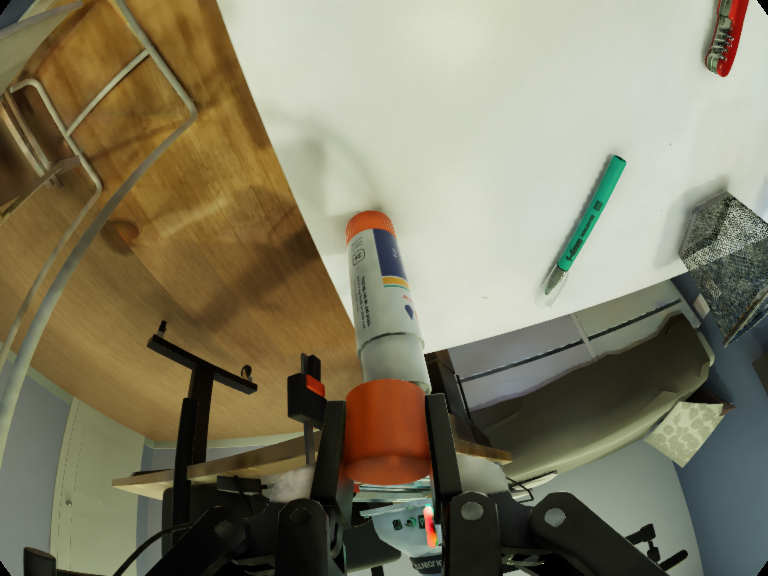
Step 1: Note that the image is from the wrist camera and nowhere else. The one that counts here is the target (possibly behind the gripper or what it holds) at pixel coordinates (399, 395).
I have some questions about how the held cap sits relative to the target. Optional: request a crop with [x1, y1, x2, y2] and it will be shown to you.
[270, 340, 440, 510]
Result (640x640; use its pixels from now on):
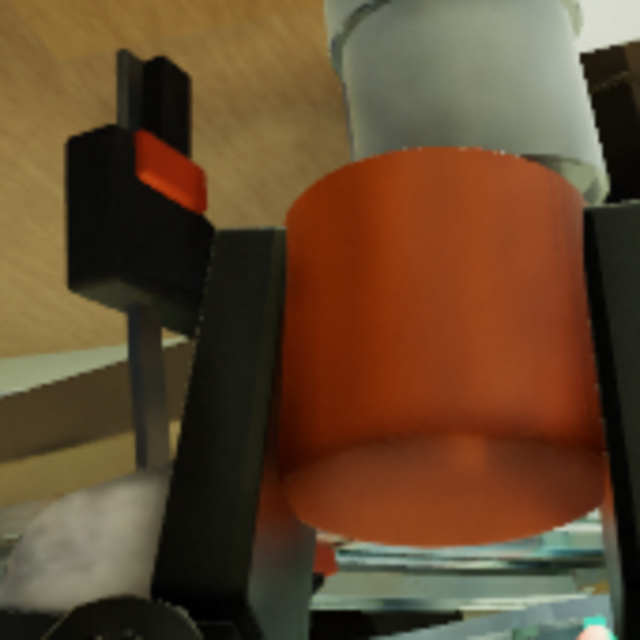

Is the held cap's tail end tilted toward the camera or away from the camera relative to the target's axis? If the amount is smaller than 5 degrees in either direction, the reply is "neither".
Toward

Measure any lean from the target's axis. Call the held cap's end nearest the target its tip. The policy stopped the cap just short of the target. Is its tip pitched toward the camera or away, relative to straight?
Its tip is pitched away from the camera.

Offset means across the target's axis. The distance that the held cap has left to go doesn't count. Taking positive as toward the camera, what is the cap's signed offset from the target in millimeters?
+8.5 mm

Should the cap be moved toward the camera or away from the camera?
away from the camera

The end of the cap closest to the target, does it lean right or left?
It leans right.

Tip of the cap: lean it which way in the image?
Left
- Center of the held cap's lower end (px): (437, 236)
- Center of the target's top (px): (488, 210)
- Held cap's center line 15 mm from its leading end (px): (444, 386)
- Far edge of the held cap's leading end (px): (450, 311)
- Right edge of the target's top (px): (609, 187)
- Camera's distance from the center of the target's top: 12.0 cm
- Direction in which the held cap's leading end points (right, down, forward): [-0.03, -0.59, 0.80]
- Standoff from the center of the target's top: 5.3 mm
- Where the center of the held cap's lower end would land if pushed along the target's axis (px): (429, 184)
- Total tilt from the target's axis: 13 degrees
